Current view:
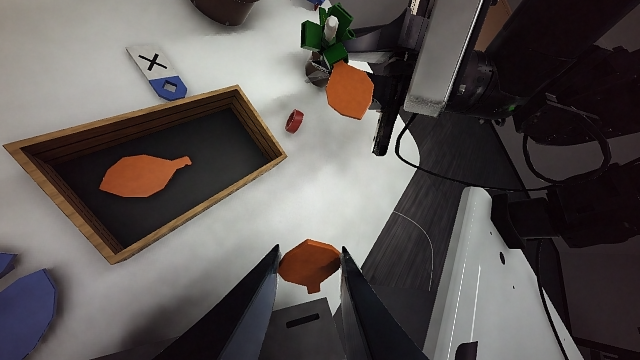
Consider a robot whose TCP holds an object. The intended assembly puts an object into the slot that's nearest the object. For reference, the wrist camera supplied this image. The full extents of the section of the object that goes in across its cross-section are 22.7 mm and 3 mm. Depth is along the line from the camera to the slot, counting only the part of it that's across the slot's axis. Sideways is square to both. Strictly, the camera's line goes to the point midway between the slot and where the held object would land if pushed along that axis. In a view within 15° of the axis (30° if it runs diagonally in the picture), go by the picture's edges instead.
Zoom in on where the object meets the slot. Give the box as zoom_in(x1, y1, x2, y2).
zoom_in(260, 210, 400, 350)
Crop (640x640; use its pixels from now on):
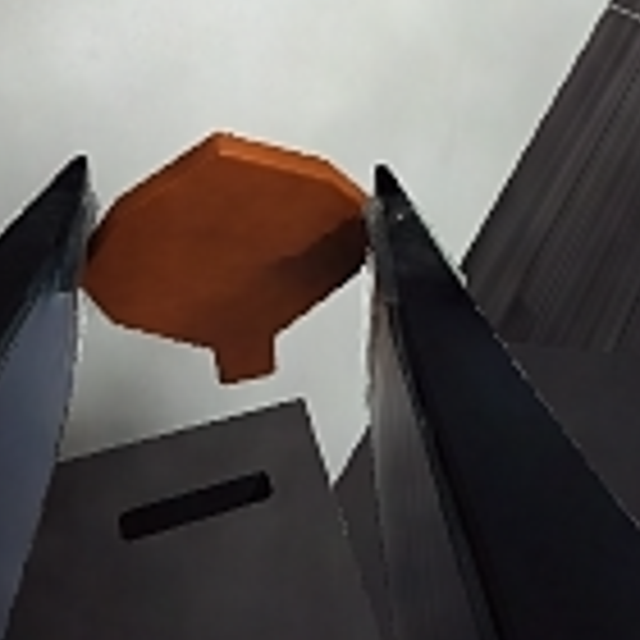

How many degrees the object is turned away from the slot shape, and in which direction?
7° clockwise

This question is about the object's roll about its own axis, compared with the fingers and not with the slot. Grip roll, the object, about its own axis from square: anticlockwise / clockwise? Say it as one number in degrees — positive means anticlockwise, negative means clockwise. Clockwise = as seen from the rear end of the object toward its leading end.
12

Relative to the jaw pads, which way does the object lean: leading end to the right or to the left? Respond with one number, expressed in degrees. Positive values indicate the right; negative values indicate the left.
1

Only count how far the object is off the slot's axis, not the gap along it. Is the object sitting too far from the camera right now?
Yes

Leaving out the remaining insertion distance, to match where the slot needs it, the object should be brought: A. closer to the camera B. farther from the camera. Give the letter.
A

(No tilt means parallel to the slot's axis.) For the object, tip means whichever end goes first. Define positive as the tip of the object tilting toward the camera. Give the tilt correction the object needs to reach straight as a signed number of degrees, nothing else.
12

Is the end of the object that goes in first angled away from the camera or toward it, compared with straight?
away

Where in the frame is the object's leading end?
[246, 369]

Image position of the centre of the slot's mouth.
[197, 505]

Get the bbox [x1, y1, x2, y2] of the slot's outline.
[117, 469, 273, 543]

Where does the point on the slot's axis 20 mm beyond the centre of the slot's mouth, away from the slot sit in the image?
[221, 446]

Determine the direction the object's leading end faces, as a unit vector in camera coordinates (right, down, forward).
[0.03, 0.75, 0.66]

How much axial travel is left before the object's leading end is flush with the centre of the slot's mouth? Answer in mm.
29.1 mm

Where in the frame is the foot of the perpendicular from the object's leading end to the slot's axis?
[234, 415]

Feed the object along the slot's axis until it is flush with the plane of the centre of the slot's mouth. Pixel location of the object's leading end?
[210, 461]
